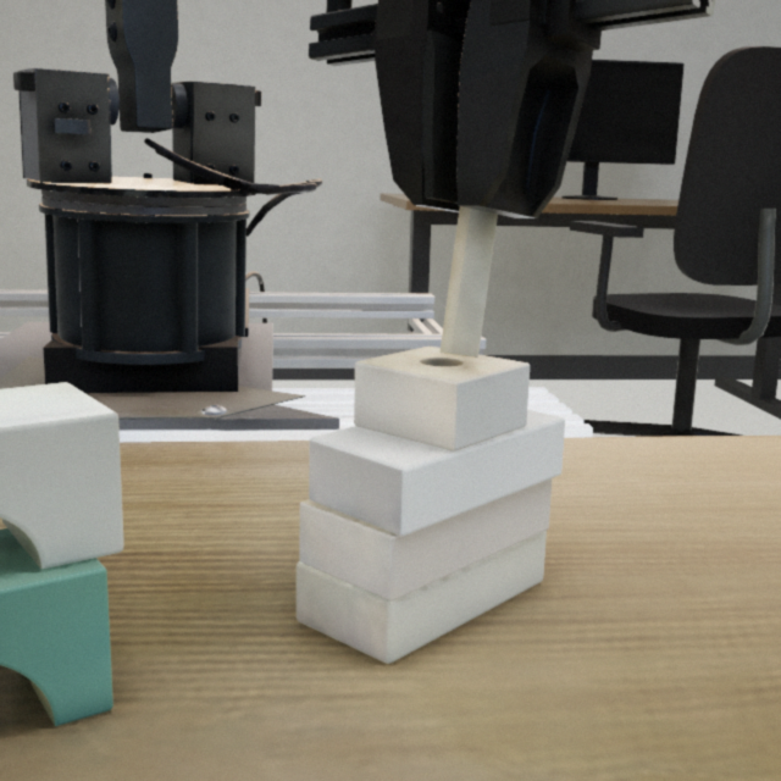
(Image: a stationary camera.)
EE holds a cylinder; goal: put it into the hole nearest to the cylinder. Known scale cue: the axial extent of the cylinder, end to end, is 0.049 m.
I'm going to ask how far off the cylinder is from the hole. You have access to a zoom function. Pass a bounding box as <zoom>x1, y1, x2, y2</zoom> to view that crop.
<zoom>360, 200, 560, 400</zoom>
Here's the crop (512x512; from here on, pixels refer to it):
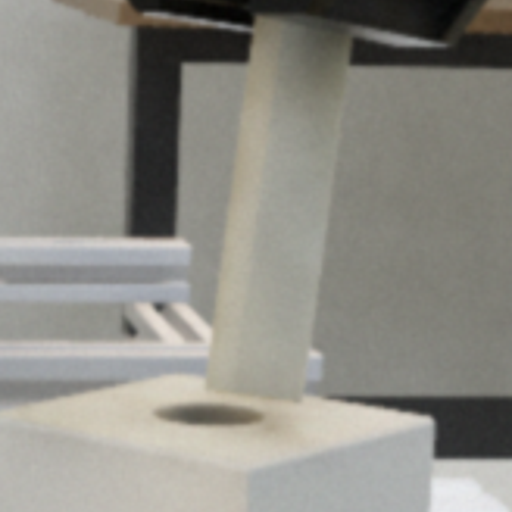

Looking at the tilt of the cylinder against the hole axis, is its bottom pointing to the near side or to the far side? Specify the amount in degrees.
12° to the near side

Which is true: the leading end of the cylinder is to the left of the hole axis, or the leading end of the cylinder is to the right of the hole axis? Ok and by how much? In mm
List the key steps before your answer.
Bottom at (252, 396), hole at (209, 413)
Gap along the axis ≈ 2.4 mm
Pushed straight in, it lands at (251, 422)
Its miss has a component of 42.7 px right
Scale that way ≈ 11.18 px/mm
Offset = 42.7 / 11.18 = 3.8 mm
Answer: 3.8 mm right

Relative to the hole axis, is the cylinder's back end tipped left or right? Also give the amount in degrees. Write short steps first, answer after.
Bottom at (252, 396)
30 mm back along its center line: (299, 59)
If it were straight, that would be at (267, 53)
The difference has a component of 33.3 px right
At about 11.51 px/mm, that's 33.3 / 11.51 = 2.9 mm
Its back end leans asin(2.9 / 30) = 6° that way, so its bottom points left
Answer: 6° right
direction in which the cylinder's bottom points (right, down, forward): [-0.13, 0.99, 0.03]
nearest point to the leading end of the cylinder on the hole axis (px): (210, 388)
